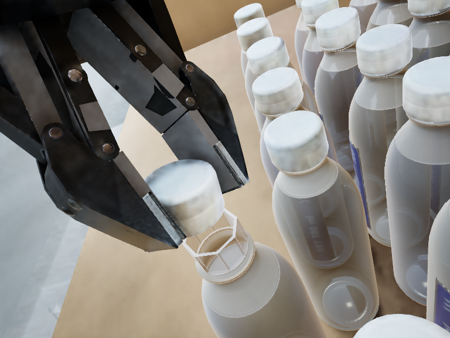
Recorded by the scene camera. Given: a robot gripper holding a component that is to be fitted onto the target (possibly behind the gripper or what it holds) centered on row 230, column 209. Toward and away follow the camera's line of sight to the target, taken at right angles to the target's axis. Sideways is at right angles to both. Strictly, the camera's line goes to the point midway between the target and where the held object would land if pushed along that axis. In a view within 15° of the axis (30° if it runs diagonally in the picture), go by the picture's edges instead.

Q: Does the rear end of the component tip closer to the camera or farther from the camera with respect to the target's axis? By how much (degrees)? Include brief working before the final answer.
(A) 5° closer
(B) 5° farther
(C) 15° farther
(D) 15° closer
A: Lower end at (187, 212)
10 mm back along its center line: (181, 193)
If it were straight, that would be at (177, 197)
The difference has a component of 1.2 px farther from the camera
At about 1.5 px/mm, that's 1.2 / 1.5 = 0.8 mm
Its rear end leans asin(0.8 / 10) = 5° that way, so its lower end points closer to the camera
Final answer: B
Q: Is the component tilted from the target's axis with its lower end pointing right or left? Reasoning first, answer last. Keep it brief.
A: Lower end at (187, 212)
10 mm back along its center line: (181, 193)
If it were straight, that would be at (177, 197)
The difference has a component of 5.6 px right
At about 2.48 px/mm, that's 5.6 / 2.48 = 2.3 mm
Its rear end leans asin(2.3 / 10) = 13° that way, so its lower end points left
Final answer: Left
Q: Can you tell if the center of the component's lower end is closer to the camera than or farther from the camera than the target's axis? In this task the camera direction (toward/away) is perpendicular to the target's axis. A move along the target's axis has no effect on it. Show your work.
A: Lower end at (187, 212), target at (209, 230)
Gap along the axis ≈ 13.0 mm
Pushed straight on, it lands at (200, 230)
Its miss has a component of 5.4 px farther from the camera
Scale that way ≈ 1.6 px/mm
Offset = 5.4 / 1.6 = 3.4 mm
Final answer: Farther
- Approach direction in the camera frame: [0.37, 0.70, 0.61]
